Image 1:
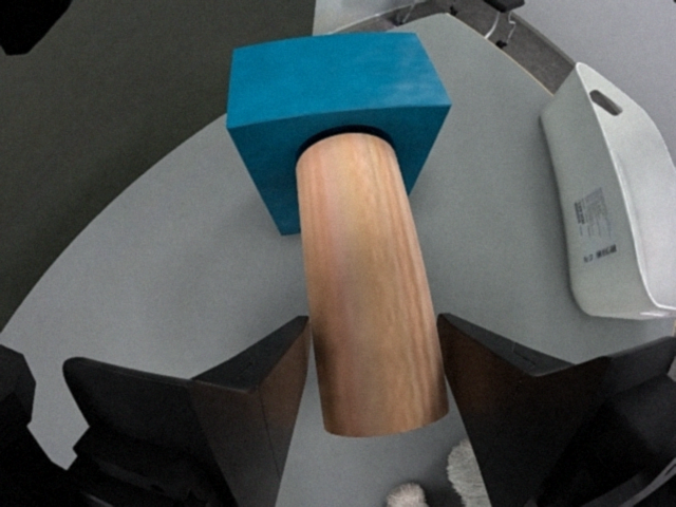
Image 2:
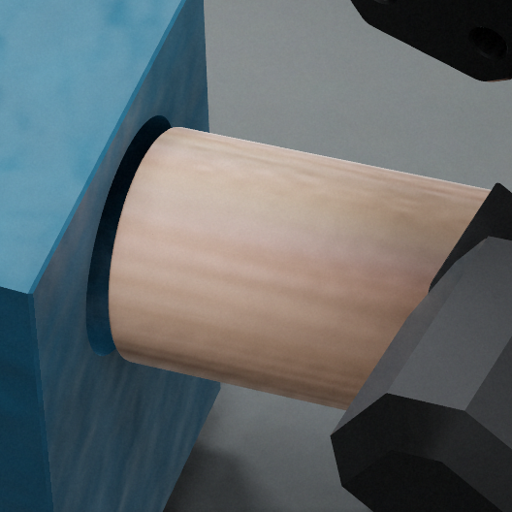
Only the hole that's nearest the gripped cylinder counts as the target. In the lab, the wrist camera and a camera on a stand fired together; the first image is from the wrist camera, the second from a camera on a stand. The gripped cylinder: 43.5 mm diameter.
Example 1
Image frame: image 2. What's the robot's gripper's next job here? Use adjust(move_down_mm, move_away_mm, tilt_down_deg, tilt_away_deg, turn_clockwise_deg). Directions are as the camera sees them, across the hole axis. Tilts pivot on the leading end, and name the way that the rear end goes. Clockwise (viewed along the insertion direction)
adjust(-0.4, 0.0, 2, 4, 0)
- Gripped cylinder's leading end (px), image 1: (346, 166)
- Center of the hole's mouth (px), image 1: (345, 157)
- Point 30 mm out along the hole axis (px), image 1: (357, 219)
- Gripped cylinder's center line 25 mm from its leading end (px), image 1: (355, 217)
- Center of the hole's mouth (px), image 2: (131, 235)
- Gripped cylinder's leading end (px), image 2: (154, 244)
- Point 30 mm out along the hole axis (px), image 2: (287, 276)
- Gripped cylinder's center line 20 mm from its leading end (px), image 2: (257, 266)
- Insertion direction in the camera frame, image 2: [-0.93, -0.23, 0.29]
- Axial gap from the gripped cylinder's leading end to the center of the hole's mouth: 4.6 mm
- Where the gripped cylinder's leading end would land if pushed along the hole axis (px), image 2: (130, 238)
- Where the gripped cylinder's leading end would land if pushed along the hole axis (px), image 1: (344, 157)
